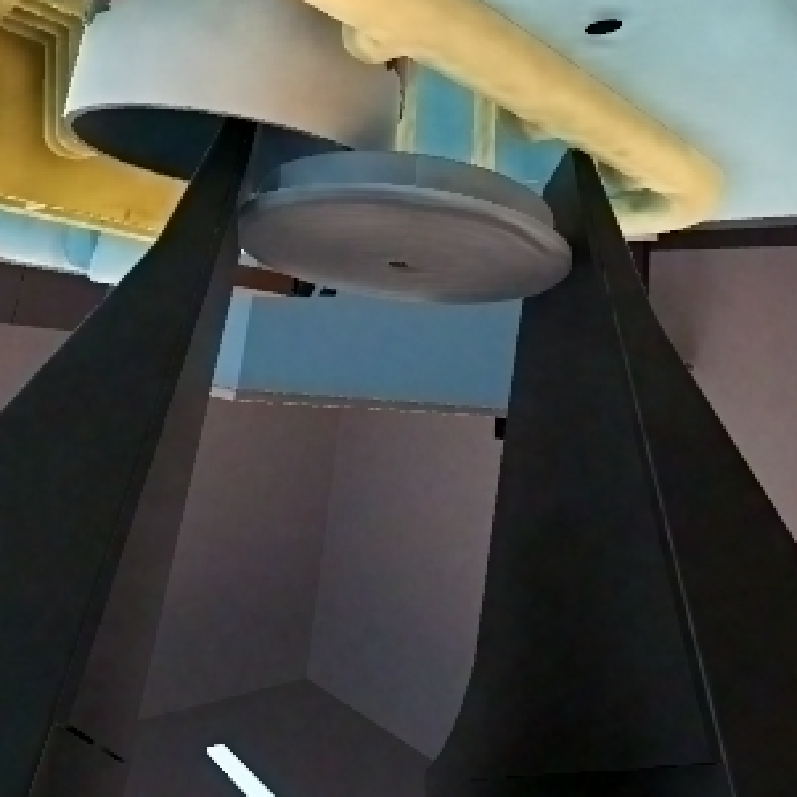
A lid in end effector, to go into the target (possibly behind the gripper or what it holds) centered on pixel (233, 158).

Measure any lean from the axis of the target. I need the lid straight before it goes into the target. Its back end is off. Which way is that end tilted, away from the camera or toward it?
Toward the camera.

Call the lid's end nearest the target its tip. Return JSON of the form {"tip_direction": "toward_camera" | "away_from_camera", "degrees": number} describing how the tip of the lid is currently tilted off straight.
{"tip_direction": "away_from_camera", "degrees": 9}

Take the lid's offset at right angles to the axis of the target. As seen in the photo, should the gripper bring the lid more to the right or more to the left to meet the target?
It should bring it more to the left.

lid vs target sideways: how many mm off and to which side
25 mm, right
